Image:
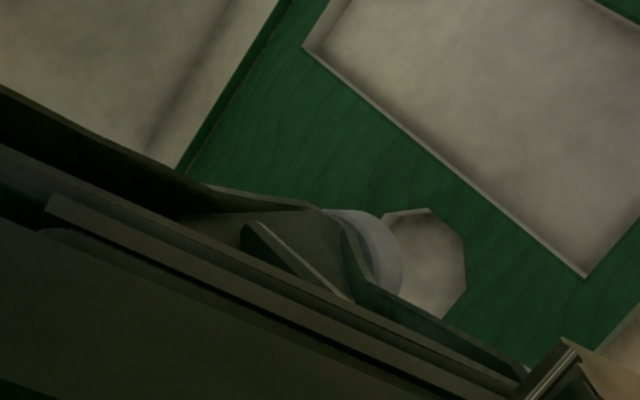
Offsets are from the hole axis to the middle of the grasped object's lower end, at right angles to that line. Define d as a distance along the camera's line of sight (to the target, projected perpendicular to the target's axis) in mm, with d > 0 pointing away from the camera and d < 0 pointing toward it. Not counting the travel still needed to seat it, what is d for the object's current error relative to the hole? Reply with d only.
4
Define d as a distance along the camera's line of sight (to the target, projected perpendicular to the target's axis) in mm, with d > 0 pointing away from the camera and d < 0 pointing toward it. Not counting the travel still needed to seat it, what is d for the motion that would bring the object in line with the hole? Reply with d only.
-4
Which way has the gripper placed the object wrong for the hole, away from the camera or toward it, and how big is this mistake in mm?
Away from the camera, 4 mm.
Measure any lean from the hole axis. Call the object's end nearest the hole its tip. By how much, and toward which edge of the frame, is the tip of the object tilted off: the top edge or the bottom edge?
5° toward the top edge
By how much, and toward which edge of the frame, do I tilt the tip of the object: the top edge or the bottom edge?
5° toward the bottom edge
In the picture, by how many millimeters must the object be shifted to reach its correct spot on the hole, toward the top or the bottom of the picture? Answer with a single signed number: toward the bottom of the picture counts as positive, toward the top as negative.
-1 mm
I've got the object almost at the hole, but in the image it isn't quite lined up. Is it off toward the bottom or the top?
bottom
